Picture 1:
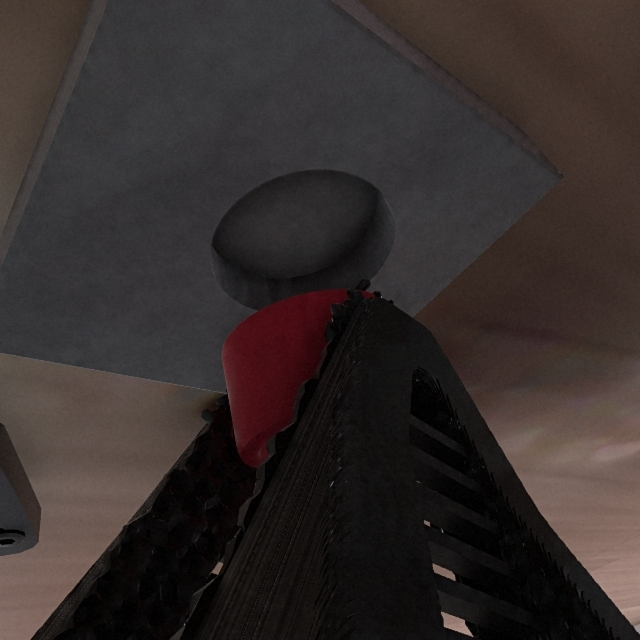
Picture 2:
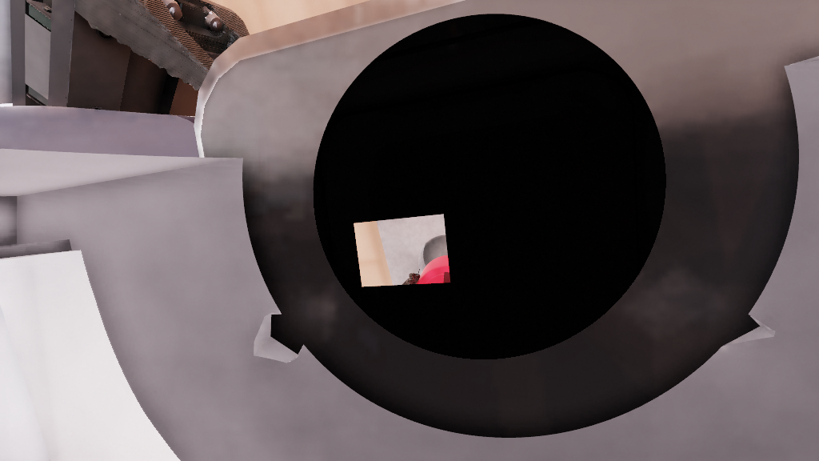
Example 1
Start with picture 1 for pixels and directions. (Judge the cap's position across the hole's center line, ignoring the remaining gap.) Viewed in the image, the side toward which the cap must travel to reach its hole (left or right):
Right

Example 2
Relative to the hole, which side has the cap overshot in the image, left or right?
Left

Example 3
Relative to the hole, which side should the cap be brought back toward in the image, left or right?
Right

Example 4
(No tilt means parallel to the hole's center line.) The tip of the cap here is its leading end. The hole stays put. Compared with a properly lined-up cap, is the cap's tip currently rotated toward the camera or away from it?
The tip is rotated 10° toward the camera.

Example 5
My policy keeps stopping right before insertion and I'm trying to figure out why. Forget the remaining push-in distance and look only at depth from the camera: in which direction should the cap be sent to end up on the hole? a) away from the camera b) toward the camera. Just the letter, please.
b

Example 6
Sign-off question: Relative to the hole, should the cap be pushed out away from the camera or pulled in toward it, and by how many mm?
In toward the camera, 1.4 mm
